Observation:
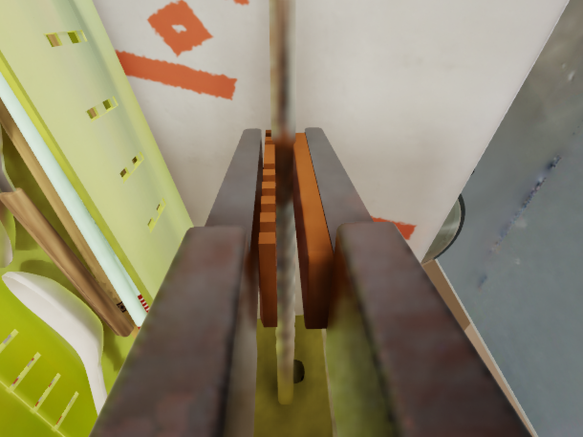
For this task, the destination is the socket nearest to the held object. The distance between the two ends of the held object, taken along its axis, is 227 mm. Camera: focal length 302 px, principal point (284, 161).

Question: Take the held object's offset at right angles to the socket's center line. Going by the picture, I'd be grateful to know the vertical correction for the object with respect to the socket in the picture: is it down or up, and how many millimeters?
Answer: Up, 8 mm
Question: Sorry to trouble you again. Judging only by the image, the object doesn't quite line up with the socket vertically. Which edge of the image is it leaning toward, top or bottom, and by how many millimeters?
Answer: Bottom, 8 mm
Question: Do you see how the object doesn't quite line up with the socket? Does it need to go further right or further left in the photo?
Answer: It needs to go further right.
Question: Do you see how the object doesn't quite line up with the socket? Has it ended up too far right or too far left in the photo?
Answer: It's ended up too far left.
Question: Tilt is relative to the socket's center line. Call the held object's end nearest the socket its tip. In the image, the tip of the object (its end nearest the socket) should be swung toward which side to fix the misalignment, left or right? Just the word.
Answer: right
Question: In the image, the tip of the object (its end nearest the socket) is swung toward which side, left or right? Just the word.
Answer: left
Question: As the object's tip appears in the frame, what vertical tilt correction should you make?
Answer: Tip tilted up
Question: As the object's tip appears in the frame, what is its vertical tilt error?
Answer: Tip tilted down
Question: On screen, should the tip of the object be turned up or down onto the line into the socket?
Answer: up
